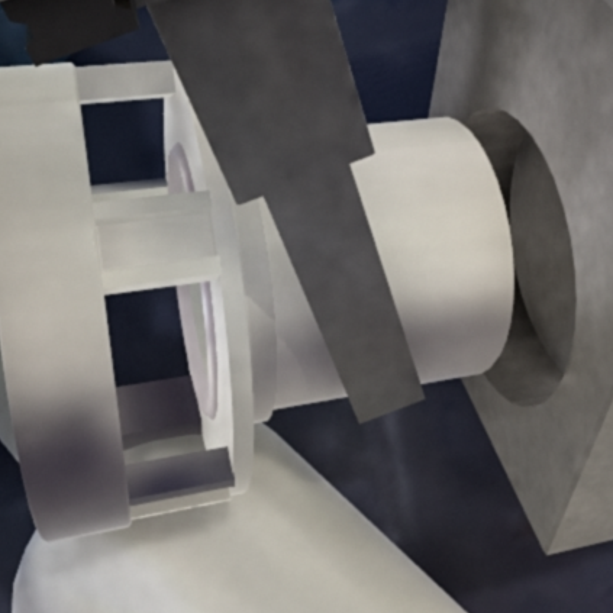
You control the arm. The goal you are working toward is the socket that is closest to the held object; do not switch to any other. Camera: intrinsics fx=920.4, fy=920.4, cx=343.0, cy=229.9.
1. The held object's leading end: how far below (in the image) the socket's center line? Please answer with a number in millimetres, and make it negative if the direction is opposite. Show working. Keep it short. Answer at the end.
Leading end at [457, 245], socket at [499, 257]
Gap along the axis ≈ 4.5 mm
Pushed straight in, it lands at [477, 242]
Its miss has a component of 17.8 px up in the image
Scale that way ≈ 5.04 px/mm
Offset = 17.8 / 5.04 = 3.5 mm
Answer: -3.5

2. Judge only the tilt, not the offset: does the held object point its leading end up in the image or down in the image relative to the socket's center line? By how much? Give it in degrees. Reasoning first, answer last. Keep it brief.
Leading end at [457, 245]
50 mm back along its center line: [210, 278]
If it were straight, that would be at [210, 279]
The difference has a component of 1.1 px up in the image
At about 5.32 px/mm, that's 1.1 / 5.32 = 0.2 mm
Its tail end leans asin(0.2 / 50) = 0° that way
Answer: 0 degrees

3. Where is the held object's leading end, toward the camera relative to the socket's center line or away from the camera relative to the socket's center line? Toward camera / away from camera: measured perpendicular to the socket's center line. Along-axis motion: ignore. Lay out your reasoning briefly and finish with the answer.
Leading end at [457, 245], socket at [499, 257]
Gap along the axis ≈ 4.5 mm
Pushed straight in, it lands at [477, 242]
Its miss has a component of 19.4 px away from the camera
Scale that way ≈ 2.04 px/mm
Offset = 19.4 / 2.04 = 9.5 mm
Answer: away
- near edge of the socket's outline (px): [572, 249]
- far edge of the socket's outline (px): [446, 263]
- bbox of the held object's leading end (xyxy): [411, 117, 515, 372]
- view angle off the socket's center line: 66 degrees
